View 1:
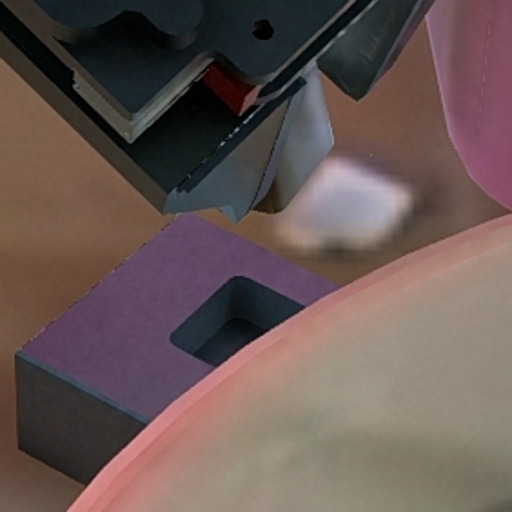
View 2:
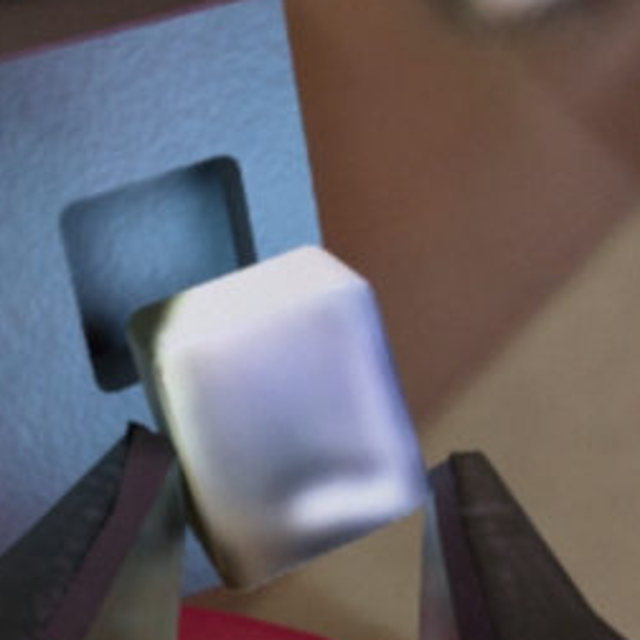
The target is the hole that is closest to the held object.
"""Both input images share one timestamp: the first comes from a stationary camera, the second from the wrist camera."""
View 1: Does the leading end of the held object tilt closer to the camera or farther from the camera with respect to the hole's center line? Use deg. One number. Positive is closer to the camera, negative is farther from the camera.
4

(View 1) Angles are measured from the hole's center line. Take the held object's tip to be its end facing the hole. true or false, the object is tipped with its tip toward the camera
true

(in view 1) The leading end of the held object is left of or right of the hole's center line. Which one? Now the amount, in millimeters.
2.9 mm left

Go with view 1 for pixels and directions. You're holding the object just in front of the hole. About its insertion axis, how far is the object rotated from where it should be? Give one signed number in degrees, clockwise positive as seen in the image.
-3°

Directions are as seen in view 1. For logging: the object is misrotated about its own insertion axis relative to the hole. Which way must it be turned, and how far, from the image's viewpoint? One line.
clockwise 3 degrees

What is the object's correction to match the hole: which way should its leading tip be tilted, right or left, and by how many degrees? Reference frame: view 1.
Left, 13 degrees

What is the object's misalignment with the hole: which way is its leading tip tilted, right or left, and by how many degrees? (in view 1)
Right, 13 degrees
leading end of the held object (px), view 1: (249, 164)
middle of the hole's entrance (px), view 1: (259, 336)
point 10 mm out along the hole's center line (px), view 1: (262, 287)
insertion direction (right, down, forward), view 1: [-0.06, 0.73, 0.68]
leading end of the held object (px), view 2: (258, 391)
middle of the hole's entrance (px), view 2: (167, 276)
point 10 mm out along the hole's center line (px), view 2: (195, 312)
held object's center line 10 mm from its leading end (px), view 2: (285, 420)
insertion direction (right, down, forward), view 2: [-0.37, -0.39, 0.84]
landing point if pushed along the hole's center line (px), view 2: (152, 256)
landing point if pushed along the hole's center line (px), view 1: (241, 332)
